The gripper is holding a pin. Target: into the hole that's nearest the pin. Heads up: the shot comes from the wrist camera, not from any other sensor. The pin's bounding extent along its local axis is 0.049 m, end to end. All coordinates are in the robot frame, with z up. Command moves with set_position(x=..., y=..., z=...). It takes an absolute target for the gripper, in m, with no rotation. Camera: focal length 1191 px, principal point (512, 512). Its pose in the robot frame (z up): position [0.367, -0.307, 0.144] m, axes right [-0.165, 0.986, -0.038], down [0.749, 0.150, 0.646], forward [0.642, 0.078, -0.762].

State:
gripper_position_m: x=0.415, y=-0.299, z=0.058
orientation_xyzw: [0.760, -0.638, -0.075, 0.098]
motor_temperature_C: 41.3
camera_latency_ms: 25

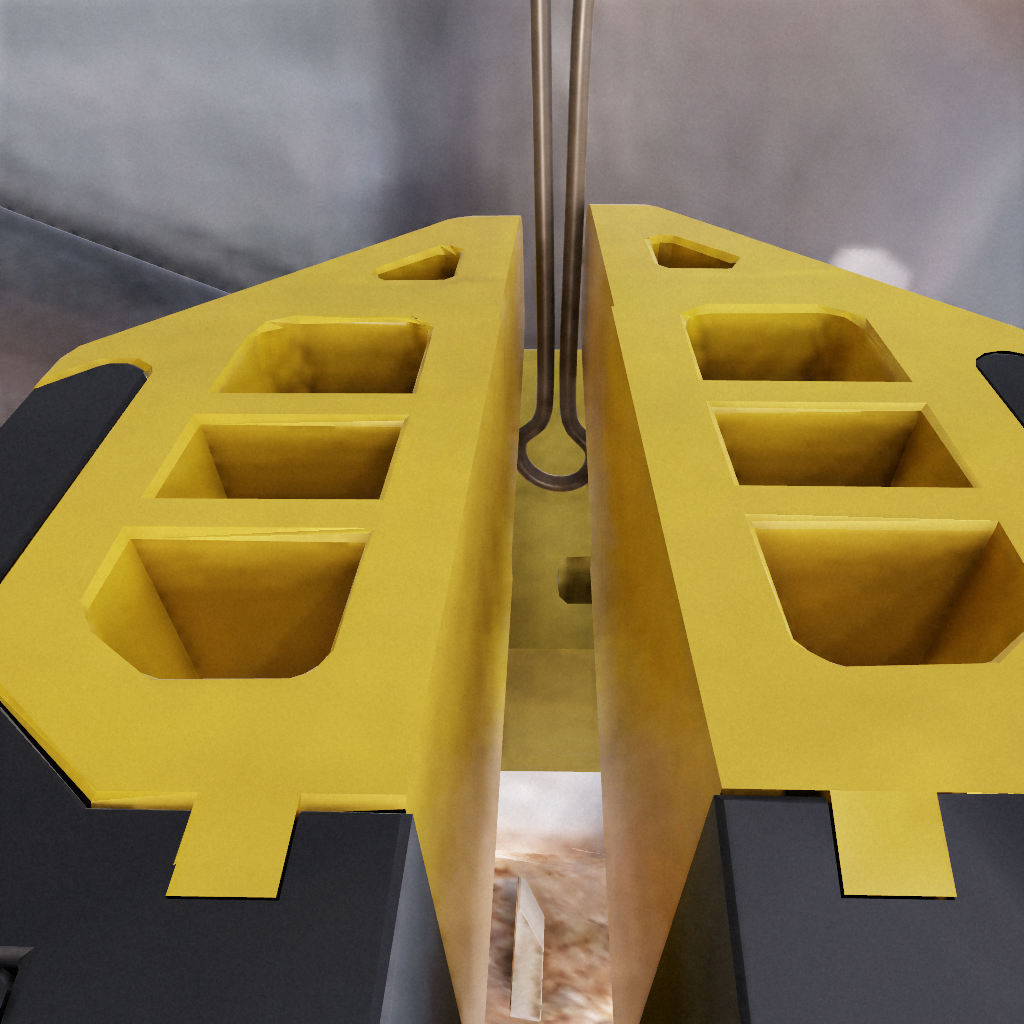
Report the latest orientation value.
[0.760, -0.638, -0.075, 0.098]
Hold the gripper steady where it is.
set_position(x=0.415, y=-0.299, z=0.058)
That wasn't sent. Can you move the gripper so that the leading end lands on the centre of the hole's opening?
set_position(x=0.429, y=-0.290, z=0.054)
